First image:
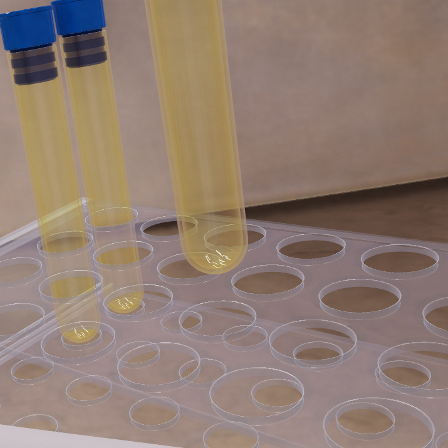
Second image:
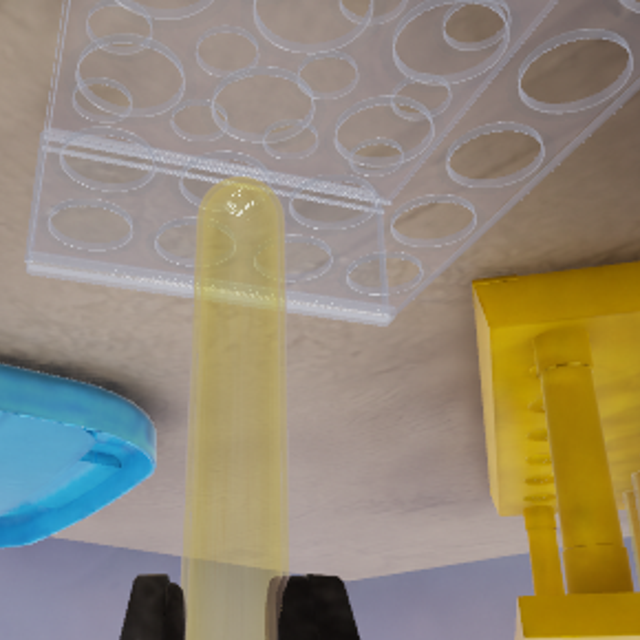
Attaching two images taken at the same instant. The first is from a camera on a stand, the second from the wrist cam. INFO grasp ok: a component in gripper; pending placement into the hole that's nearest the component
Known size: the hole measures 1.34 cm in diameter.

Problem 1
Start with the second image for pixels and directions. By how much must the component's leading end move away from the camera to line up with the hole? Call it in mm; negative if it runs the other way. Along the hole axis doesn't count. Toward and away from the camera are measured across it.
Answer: -2.0
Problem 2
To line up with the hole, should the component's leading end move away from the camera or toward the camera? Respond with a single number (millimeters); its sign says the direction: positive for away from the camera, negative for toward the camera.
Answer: -2.0
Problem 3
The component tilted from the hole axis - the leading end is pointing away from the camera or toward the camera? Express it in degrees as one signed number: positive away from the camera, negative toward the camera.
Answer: 1
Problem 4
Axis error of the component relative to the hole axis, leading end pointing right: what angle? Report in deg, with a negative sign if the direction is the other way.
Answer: 0
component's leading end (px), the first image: (218, 271)
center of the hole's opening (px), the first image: (217, 317)
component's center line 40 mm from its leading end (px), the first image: (188, 43)
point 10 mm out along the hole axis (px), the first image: (211, 267)
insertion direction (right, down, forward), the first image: [0.17, 0.93, 0.32]
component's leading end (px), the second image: (241, 184)
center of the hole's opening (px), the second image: (262, 110)
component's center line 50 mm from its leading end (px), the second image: (235, 564)
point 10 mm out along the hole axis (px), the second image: (263, 171)
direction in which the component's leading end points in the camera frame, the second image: [0.01, -0.91, 0.42]
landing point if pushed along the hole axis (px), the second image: (242, 120)
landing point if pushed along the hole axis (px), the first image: (223, 325)
